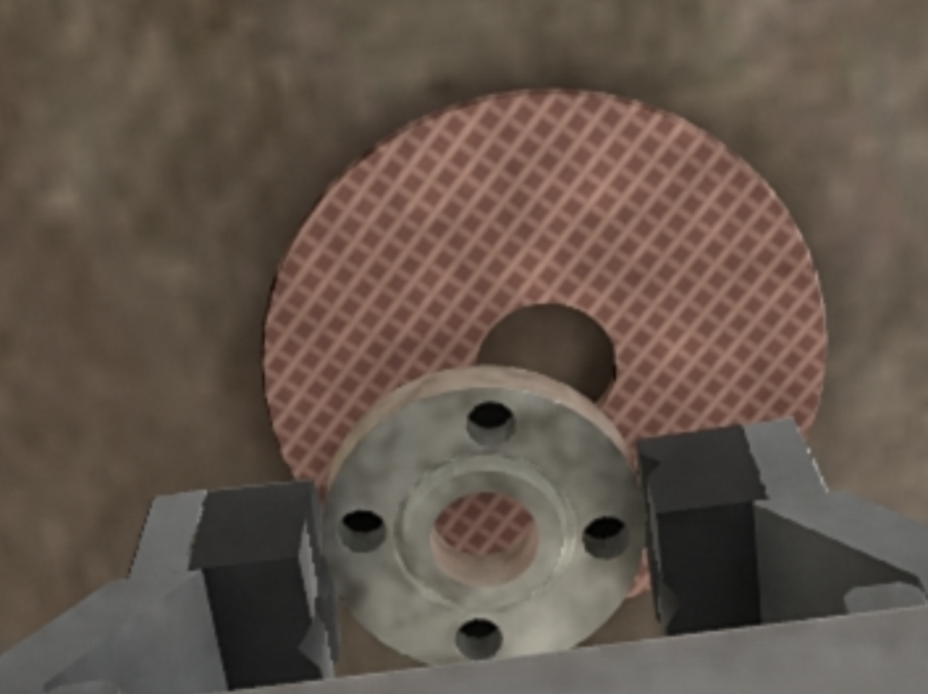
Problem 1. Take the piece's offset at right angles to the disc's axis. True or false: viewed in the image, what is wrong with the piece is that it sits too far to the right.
False

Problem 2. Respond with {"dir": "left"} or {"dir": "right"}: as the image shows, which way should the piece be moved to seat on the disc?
{"dir": "right"}
